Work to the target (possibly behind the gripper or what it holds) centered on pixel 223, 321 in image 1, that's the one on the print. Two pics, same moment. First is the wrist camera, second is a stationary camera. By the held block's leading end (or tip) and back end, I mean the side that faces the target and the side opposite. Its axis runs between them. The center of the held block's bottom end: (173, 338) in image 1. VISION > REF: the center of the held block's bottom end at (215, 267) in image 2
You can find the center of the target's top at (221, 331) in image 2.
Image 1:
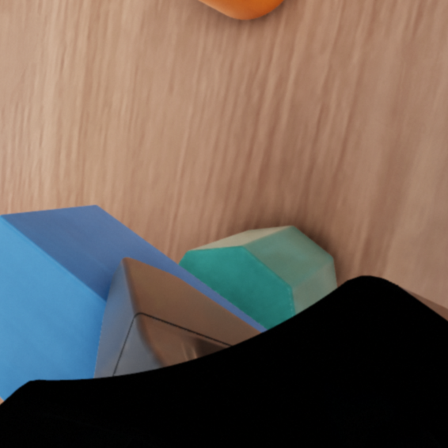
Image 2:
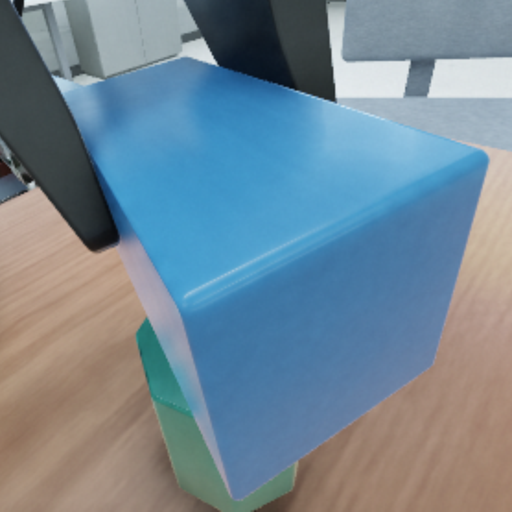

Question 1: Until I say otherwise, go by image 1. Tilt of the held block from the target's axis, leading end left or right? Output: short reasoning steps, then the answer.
Leading end at (173, 338)
10 mm back along its center line: (150, 353)
If it were straight, that would be at (147, 354)
The difference has a component of 2.4 px right
At about 4.63 px/mm, that's 2.4 / 4.63 = 0.5 mm
Its back end leans asin(0.5 / 10) = 3° that way, so its leading end points left
Answer: Left
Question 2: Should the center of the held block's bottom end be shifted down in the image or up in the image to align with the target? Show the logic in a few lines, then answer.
Leading end at (173, 338), target at (223, 321)
Gap along the axis ≈ 21.1 mm
Pushed straight on, it lands at (217, 311)
Its miss has a component of 8.2 px up in the image
Scale that way ≈ 4.09 px/mm
Offset = 8.2 / 4.09 = 2.0 mm
Answer: Down
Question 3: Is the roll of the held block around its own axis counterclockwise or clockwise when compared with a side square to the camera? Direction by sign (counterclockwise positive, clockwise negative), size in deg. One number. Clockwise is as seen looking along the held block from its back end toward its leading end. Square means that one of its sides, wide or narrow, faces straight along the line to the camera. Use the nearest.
24
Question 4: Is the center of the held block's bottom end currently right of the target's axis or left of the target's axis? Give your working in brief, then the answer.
Leading end at (173, 338), target at (223, 321)
Gap along the axis ≈ 21.1 mm
Pushed straight on, it lands at (217, 311)
Its miss has a component of 6.8 px left
Scale that way ≈ 3.91 px/mm
Offset = 6.8 / 3.91 = 1.7 mm
Answer: Left
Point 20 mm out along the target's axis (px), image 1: (183, 347)
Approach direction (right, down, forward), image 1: [0.49, -0.11, 0.86]
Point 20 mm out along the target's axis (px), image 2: (213, 261)
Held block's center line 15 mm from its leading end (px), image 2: (202, 196)
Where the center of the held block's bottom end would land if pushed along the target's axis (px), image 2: (223, 342)
